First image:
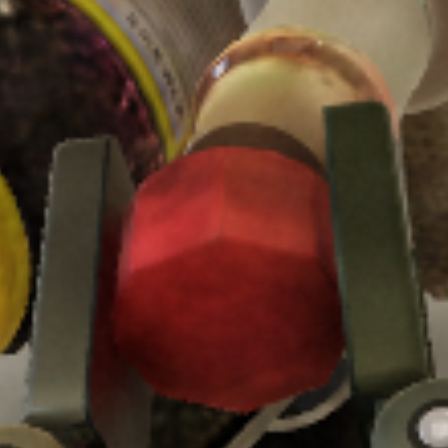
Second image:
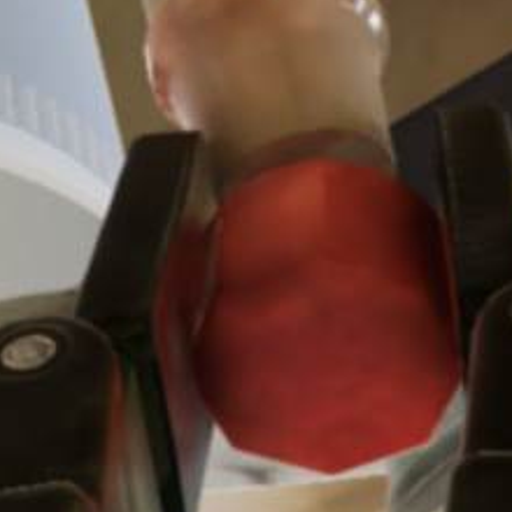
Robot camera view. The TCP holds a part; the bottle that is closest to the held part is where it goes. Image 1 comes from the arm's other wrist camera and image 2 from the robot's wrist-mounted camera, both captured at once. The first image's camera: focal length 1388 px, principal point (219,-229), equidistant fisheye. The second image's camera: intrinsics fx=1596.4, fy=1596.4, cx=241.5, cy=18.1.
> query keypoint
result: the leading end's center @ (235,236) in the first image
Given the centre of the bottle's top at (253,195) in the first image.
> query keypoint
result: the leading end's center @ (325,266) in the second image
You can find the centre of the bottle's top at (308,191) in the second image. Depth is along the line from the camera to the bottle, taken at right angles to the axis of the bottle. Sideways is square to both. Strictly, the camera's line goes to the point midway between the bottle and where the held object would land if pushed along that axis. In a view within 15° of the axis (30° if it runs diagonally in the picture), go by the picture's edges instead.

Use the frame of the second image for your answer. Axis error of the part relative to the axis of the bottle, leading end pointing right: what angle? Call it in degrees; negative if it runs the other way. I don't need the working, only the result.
10

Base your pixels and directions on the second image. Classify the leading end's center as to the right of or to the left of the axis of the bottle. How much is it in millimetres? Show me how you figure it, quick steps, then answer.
Leading end at (325,266), bottle at (308,191)
Gap along the axis ≈ 9.6 mm
Pushed straight on, it lands at (303,189)
Its miss has a component of 4.1 px left
Scale that way ≈ 10.09 px/mm
Offset = 4.1 / 10.09 = 0.4 mm
Answer: left, 0.4 mm

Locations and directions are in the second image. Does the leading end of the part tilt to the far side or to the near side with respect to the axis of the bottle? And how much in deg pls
far side, 16°

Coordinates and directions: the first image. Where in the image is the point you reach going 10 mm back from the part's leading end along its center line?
(233,300)

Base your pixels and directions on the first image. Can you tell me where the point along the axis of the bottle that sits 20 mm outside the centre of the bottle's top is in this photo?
(204,278)

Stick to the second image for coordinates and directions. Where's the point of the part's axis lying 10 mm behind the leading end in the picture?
(325,338)

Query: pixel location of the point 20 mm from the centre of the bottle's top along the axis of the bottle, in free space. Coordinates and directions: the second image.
(355,359)

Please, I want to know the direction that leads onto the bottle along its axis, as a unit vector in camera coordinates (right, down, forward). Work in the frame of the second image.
[-0.18, -0.68, 0.71]

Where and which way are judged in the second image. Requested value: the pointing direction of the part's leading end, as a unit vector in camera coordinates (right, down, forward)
[0.04, -0.50, 0.86]

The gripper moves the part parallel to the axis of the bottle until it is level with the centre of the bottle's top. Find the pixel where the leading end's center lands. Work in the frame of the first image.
(257,198)

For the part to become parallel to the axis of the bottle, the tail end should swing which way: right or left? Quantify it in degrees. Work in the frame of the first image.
left, 18°

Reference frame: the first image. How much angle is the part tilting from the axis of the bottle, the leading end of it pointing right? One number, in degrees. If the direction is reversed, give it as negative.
-18

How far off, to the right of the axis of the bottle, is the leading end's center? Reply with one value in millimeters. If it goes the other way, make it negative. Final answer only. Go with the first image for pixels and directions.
0.6
